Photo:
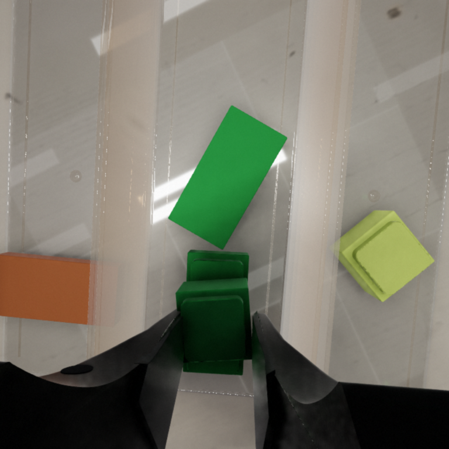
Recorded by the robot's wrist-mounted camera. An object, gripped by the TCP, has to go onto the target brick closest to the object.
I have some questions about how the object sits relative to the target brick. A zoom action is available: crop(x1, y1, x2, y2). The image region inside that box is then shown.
crop(80, 160, 350, 430)
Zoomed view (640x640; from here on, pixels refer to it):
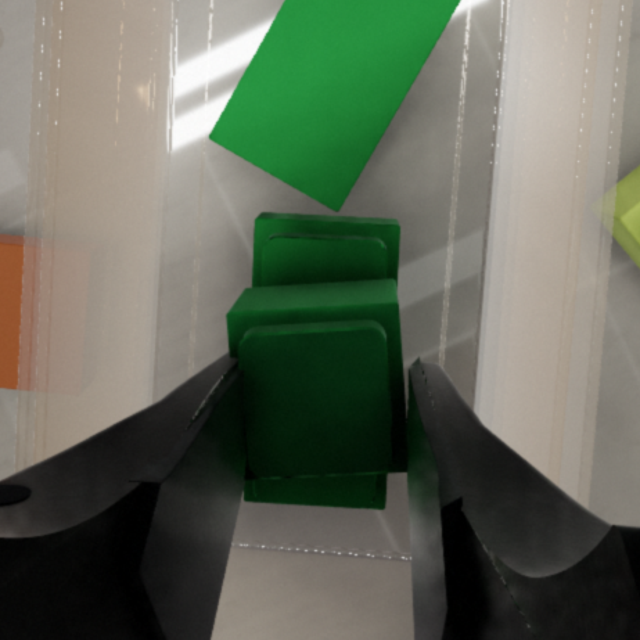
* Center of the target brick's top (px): (319, 374)
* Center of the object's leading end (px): (324, 357)
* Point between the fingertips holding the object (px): (325, 352)
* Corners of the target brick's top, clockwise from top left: (262, 234), (389, 240), (375, 511), (251, 504)
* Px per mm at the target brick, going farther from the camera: 4.6
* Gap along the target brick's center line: 1.3 mm
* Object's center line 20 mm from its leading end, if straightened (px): (319, 395)
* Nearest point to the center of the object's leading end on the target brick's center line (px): (319, 376)
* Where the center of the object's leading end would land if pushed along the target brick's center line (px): (325, 355)
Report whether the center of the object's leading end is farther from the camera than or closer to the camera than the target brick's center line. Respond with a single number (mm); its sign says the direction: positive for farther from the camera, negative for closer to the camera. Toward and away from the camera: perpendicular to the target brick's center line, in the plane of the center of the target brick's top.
-4.3
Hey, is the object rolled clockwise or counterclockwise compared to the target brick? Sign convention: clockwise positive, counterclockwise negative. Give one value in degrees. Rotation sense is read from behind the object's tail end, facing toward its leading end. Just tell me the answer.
-6.9
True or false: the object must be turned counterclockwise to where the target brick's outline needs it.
False
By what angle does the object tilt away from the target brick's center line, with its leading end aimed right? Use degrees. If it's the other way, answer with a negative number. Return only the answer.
+1.2
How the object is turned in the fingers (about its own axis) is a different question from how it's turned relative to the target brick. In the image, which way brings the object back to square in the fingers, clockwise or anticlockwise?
clockwise
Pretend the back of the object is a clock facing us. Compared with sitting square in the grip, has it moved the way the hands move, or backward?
It has moved backward, 6.3°.
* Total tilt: 1.2°
